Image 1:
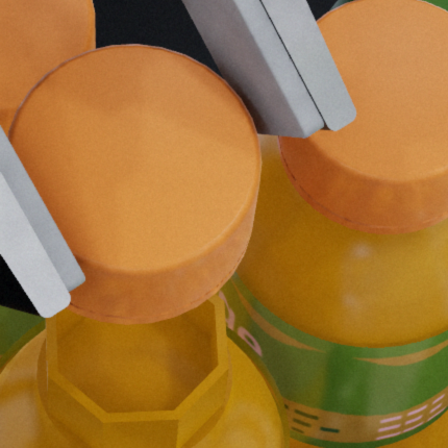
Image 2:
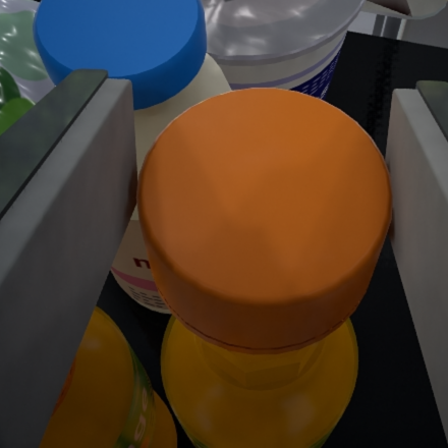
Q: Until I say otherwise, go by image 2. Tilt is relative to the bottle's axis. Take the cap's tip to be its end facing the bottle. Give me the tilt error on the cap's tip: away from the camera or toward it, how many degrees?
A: Toward the camera, 3°
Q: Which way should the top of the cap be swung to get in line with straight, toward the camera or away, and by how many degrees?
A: Toward the camera, 3°
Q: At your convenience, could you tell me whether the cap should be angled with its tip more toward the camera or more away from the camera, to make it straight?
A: Away
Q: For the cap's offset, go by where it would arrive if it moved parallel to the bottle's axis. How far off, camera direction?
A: 3.2 mm too close to the camera.
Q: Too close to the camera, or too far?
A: Too close.
